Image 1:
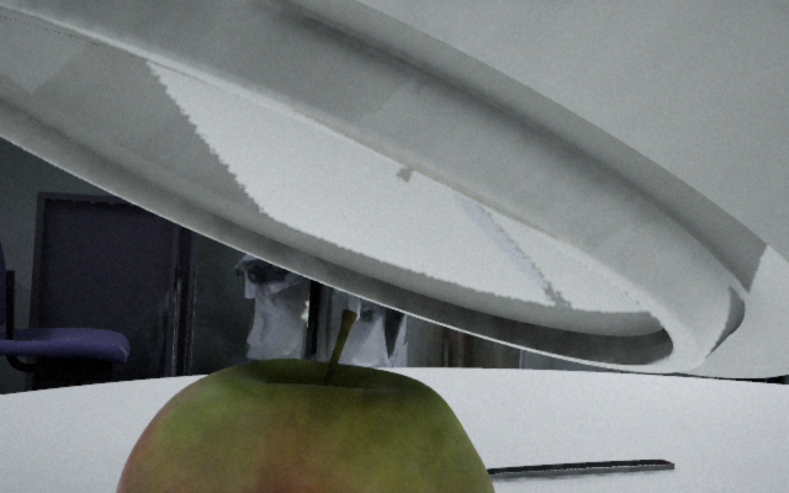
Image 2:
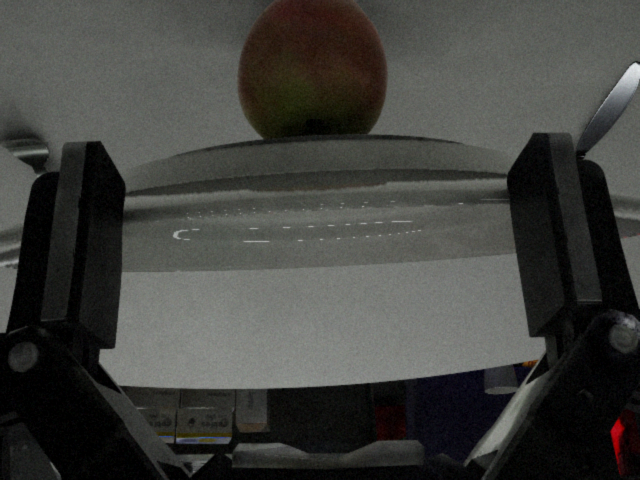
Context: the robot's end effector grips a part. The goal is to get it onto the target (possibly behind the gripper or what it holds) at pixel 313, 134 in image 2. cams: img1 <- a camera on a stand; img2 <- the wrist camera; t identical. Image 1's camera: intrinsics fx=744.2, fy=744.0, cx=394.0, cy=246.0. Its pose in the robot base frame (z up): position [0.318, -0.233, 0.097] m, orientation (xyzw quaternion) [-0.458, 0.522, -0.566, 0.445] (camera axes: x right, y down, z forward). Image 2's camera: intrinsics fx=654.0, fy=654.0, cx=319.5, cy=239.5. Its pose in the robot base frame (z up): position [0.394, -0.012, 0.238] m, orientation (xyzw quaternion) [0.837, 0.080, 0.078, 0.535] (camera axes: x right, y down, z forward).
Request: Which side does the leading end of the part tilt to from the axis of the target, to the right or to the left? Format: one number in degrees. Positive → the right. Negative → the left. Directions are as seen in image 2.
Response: 0
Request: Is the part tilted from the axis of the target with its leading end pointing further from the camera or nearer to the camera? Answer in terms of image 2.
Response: nearer
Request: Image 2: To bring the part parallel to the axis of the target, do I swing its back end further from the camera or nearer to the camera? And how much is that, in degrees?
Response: nearer, 20°
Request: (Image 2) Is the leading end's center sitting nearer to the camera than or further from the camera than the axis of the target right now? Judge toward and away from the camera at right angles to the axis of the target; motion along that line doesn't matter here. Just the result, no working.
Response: nearer
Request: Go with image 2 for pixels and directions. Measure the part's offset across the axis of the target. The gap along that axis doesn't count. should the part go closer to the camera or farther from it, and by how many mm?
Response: farther from the camera, 7.4 mm
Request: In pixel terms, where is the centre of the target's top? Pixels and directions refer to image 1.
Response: (318, 377)
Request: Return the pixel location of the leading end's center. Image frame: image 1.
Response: (286, 230)
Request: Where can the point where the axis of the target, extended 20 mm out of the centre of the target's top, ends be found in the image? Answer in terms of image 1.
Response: (324, 265)
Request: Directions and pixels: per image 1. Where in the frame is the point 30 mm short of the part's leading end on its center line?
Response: (348, 79)
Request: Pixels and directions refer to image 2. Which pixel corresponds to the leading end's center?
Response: (315, 177)
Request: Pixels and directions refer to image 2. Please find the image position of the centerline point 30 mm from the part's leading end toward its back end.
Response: (319, 250)
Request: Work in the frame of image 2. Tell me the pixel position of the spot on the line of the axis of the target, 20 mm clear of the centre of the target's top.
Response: (315, 174)
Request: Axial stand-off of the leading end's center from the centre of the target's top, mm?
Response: 25.7 mm
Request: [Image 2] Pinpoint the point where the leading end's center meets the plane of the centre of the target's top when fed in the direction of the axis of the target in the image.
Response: (312, 124)
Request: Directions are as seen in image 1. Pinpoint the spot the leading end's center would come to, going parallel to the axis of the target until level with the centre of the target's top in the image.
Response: (277, 378)
